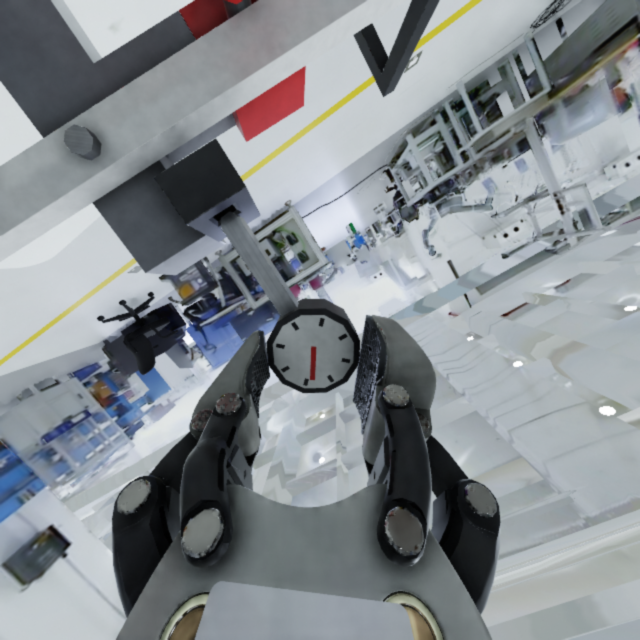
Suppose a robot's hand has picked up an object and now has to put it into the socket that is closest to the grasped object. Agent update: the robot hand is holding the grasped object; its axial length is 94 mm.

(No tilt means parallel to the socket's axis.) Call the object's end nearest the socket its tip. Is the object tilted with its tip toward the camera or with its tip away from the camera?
It's tilted 5° with its tip toward the camera.
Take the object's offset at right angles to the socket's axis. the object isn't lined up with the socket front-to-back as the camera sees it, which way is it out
forward, toward the camera
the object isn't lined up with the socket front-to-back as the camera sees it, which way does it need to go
back, away from the camera
